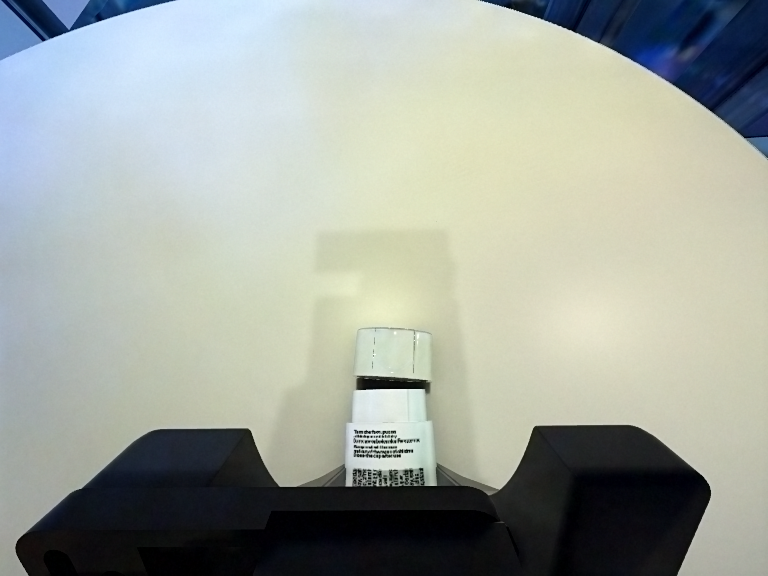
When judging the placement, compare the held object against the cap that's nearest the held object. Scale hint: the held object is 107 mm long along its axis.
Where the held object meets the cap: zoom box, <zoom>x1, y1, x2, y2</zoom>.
<zoom>280, 370, 460, 550</zoom>
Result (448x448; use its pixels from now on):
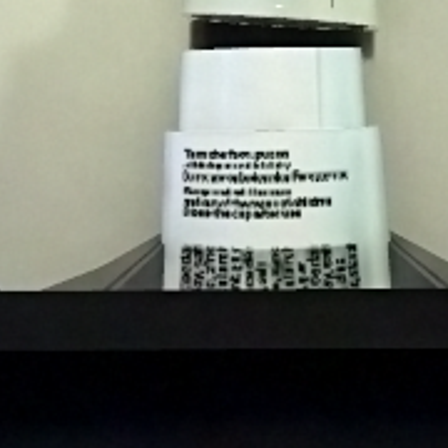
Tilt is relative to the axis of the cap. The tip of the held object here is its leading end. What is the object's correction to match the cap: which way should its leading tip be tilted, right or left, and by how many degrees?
Right, 5 degrees
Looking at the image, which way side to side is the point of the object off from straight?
Left
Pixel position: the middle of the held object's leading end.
(271, 51)
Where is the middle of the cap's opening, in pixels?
(279, 22)
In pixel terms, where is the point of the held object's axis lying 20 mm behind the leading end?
(273, 152)
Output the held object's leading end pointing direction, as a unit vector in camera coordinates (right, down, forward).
[-0.02, -0.91, 0.42]
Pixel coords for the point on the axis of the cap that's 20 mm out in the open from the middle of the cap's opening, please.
(274, 118)
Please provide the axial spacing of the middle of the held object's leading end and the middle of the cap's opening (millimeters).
6
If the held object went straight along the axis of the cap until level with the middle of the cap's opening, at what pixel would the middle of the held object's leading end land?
(272, 21)
